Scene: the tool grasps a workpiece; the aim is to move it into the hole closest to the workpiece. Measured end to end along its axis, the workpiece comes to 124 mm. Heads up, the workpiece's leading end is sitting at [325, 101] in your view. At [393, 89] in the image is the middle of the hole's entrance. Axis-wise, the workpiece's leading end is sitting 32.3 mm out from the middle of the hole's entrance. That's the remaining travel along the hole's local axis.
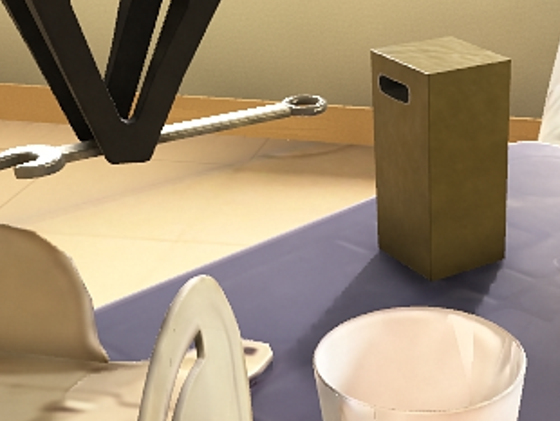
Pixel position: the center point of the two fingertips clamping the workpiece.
[114, 151]
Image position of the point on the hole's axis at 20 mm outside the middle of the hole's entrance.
[352, 97]
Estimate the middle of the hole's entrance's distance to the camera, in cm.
47.0 cm
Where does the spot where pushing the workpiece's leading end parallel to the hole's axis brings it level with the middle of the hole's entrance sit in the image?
[393, 88]
